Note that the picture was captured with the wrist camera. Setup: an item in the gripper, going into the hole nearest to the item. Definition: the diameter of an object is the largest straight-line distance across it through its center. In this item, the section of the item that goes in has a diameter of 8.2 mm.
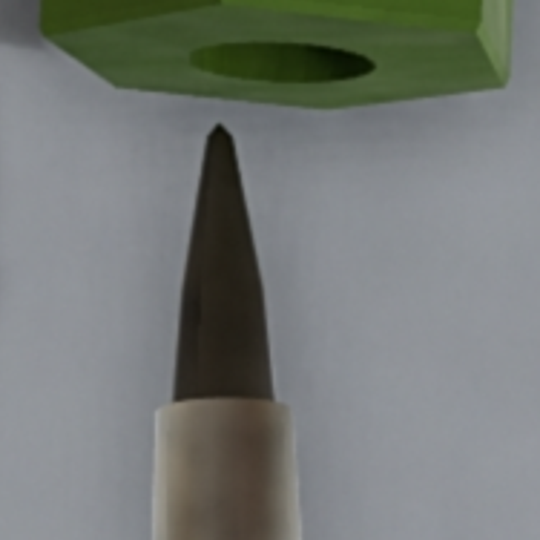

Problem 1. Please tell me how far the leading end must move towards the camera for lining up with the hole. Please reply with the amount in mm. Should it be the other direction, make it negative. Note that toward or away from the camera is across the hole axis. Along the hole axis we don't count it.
3.5
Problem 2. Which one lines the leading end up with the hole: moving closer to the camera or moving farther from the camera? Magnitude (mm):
3.5 mm closer
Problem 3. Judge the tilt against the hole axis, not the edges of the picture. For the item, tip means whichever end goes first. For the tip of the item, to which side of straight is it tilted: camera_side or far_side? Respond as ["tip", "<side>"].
["tip", "far_side"]
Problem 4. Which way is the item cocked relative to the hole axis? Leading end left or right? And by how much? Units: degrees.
4 deg left
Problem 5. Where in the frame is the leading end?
(219, 121)
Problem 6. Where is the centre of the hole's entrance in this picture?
(280, 63)
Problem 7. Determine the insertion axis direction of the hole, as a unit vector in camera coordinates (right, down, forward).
[0.06, -0.99, 0.11]
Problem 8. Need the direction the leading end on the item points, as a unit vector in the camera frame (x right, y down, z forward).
[-0.01, -0.96, 0.27]
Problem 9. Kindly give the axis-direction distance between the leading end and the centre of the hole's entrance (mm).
2.8
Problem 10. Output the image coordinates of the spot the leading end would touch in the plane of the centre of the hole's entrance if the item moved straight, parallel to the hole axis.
(221, 73)
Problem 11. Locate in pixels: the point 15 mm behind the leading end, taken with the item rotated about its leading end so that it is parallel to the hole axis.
(204, 384)
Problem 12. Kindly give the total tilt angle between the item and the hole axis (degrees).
10
